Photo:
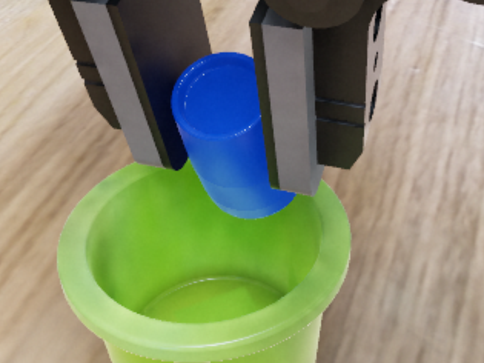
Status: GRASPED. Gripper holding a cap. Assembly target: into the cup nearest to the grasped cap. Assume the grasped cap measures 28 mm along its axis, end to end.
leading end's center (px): [254, 172]
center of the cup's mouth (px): [204, 228]
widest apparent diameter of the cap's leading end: 101 px
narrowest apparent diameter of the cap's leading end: 89 px
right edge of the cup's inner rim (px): [321, 219]
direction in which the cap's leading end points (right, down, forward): [0.18, 0.47, 0.87]
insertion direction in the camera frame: [0.03, 0.82, 0.58]
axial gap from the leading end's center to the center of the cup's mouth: 5.1 mm
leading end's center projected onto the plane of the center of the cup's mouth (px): [255, 194]
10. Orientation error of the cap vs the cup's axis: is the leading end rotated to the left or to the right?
right
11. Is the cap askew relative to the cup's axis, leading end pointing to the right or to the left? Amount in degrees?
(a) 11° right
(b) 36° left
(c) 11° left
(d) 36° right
a
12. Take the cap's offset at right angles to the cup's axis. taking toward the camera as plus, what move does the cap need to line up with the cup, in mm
+8.5 mm
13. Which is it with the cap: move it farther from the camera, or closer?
Move it closer to the camera, 8.5 mm.
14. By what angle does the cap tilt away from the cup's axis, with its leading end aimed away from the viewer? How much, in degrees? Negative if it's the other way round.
25
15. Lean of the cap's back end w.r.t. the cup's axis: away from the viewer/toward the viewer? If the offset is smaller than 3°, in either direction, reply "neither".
toward
